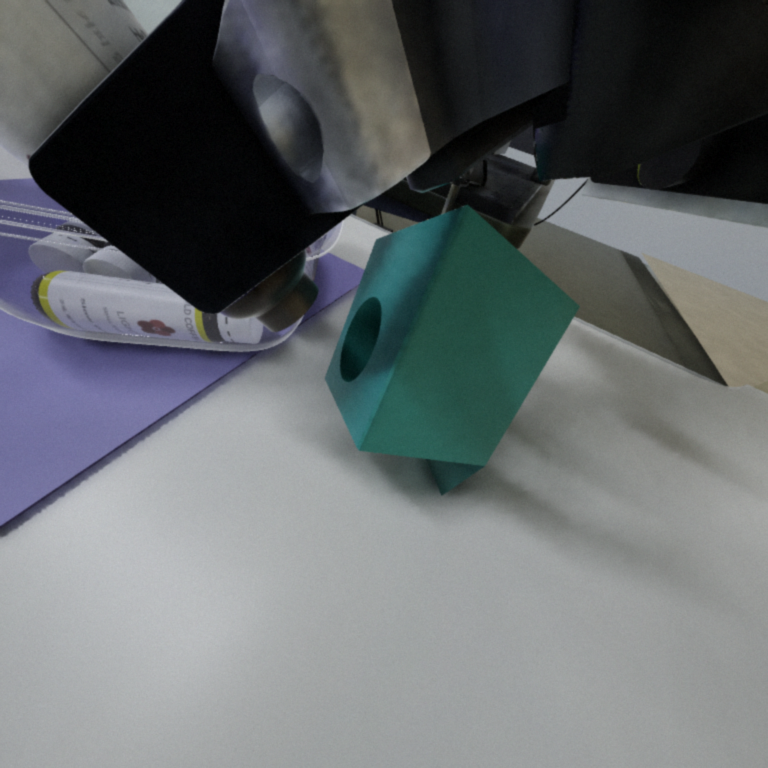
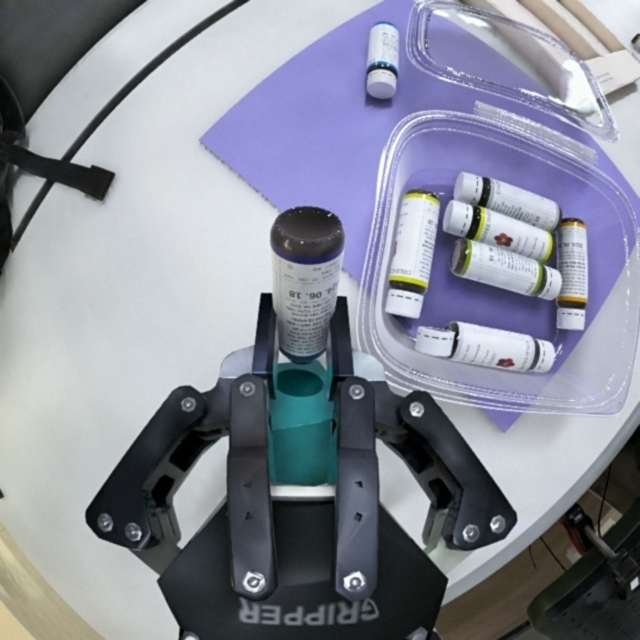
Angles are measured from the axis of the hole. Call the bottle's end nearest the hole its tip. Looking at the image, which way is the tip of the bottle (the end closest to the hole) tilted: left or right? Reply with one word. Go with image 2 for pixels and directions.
right

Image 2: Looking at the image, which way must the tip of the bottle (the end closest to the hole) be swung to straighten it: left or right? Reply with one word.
left

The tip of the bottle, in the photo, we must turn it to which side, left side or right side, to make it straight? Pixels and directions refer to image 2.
left

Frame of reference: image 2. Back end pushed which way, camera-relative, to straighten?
Away from the camera.

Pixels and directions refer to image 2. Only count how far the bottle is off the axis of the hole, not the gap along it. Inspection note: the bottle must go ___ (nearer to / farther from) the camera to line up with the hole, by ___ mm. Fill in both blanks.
Farther from, 2 mm

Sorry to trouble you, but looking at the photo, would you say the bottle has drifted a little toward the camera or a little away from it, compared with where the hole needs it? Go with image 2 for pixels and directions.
toward
